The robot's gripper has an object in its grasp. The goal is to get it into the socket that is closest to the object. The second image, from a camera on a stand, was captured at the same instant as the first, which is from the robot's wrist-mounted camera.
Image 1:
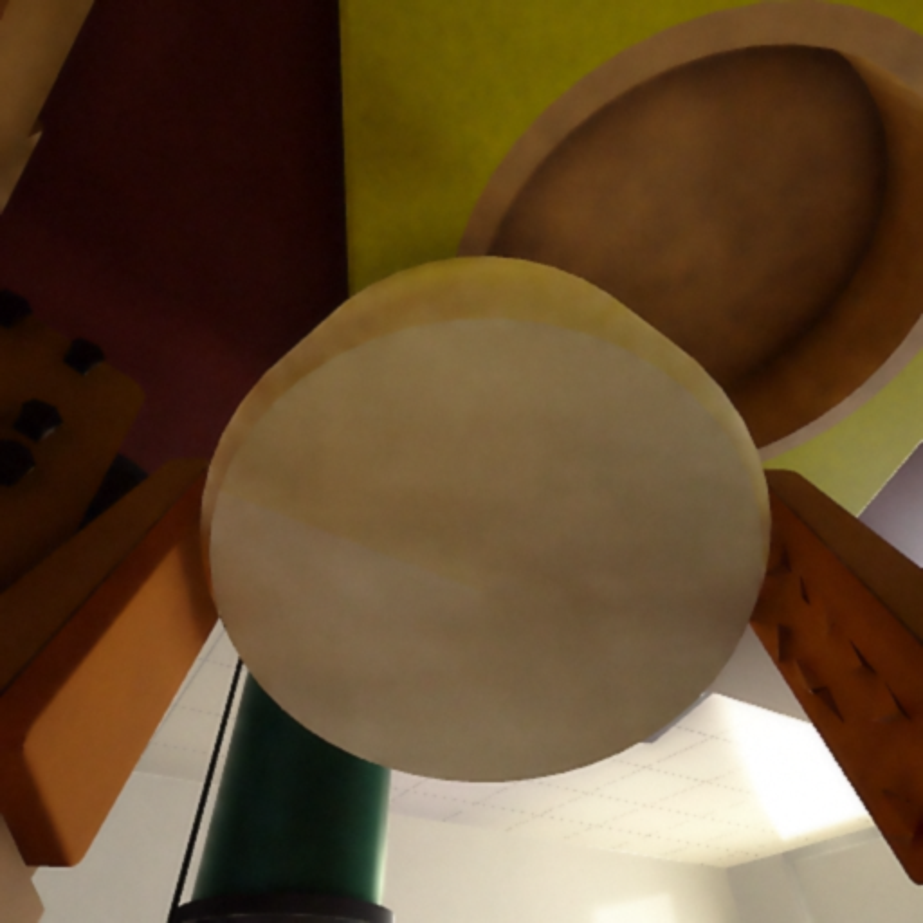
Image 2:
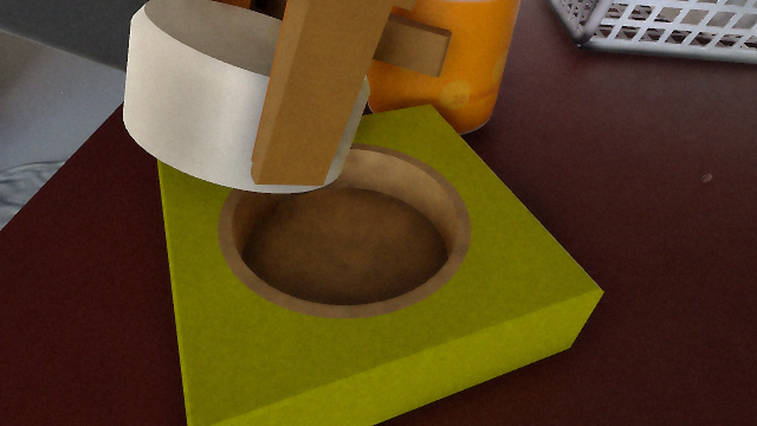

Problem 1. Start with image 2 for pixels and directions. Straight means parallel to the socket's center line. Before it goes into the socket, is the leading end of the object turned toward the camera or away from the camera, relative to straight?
toward

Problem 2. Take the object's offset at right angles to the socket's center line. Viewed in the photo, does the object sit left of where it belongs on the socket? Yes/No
Yes

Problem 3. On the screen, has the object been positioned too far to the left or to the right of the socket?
It has been positioned too far to the left.

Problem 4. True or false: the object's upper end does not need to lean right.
true

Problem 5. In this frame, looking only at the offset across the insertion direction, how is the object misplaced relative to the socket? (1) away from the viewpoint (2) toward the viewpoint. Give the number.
1
